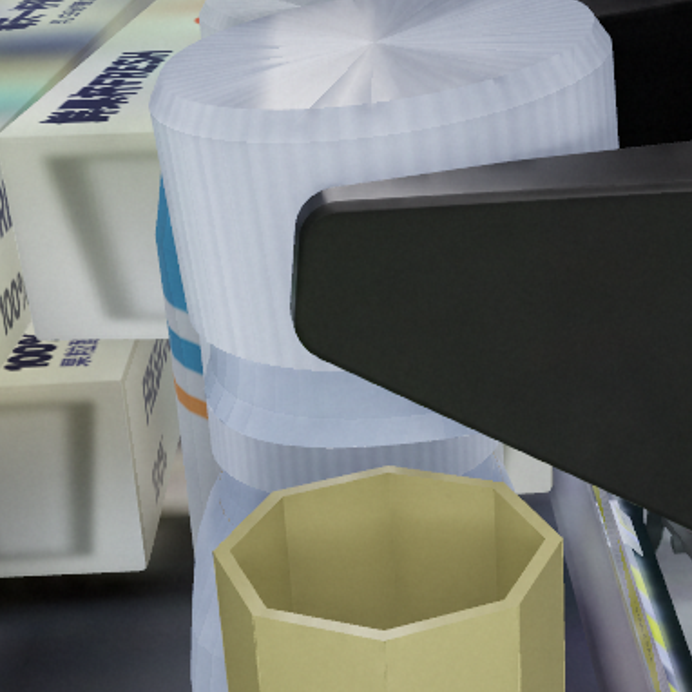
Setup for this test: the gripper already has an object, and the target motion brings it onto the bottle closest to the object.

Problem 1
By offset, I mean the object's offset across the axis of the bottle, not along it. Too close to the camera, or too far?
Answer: Too far.
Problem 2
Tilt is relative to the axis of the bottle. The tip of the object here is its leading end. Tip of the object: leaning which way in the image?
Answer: Right
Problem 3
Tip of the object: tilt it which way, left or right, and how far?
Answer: 4° to the left
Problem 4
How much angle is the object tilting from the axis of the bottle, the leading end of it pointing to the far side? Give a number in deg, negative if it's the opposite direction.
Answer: 1
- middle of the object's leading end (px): x=412, y=345
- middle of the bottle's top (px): x=386, y=545
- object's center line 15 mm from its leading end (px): x=391, y=178
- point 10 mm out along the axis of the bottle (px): x=380, y=445
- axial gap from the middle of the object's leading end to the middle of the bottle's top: 19 mm
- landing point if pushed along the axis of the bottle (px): x=422, y=536
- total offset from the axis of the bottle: 4 mm
